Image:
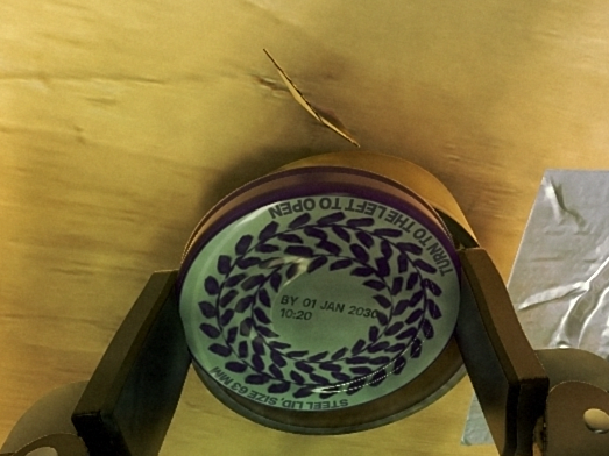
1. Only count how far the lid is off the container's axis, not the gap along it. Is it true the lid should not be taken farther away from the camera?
No

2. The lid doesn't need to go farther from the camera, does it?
Yes, it does.

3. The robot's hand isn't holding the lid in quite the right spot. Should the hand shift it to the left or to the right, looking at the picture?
It should shift it to the right.

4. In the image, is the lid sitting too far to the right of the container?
No
